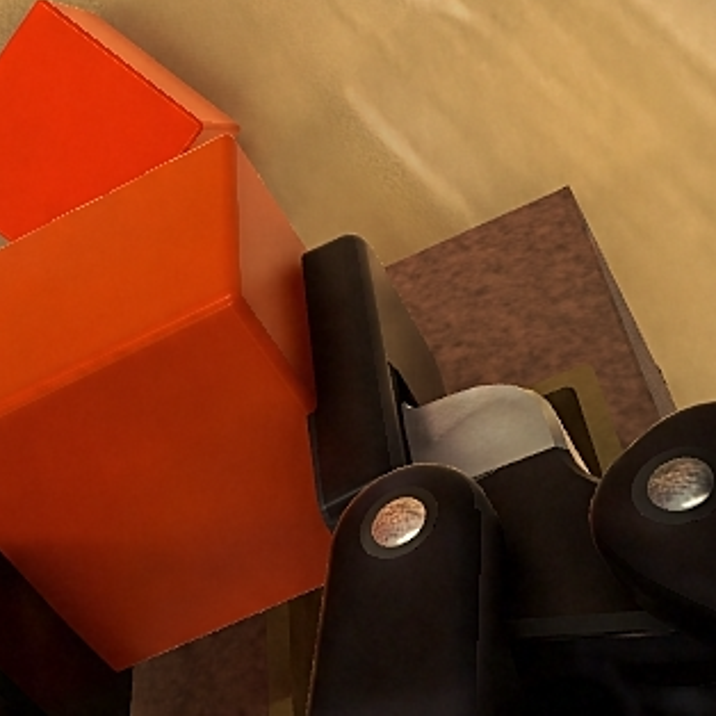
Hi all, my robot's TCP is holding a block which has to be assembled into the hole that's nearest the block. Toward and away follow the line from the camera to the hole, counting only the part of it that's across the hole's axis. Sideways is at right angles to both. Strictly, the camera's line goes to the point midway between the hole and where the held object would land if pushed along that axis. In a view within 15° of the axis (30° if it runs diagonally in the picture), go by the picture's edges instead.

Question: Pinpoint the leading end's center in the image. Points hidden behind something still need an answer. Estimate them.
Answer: (253, 513)

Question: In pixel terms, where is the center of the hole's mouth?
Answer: (442, 546)

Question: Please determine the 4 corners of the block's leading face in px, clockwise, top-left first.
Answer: (123, 482), (383, 363), (416, 552), (107, 682)

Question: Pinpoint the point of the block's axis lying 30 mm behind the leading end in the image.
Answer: (90, 301)

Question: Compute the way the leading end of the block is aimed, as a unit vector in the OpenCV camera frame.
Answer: [0.48, 0.74, 0.48]

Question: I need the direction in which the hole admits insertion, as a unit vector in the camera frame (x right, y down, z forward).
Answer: [0.47, 0.73, 0.50]

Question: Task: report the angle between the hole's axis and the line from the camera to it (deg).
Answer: 46°

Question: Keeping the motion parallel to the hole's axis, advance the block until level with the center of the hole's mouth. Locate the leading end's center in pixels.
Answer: (333, 618)

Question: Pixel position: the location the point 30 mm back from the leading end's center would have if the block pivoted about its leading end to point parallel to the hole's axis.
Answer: (94, 302)

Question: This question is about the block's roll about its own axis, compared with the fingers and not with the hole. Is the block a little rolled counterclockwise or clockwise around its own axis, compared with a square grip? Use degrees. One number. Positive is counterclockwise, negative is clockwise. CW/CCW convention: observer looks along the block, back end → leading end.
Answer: 1

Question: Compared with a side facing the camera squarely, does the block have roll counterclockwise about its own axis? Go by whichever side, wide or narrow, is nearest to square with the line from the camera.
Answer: no

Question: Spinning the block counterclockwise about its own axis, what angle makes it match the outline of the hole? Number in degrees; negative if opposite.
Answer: -1

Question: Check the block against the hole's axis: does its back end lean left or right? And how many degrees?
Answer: left, 1°
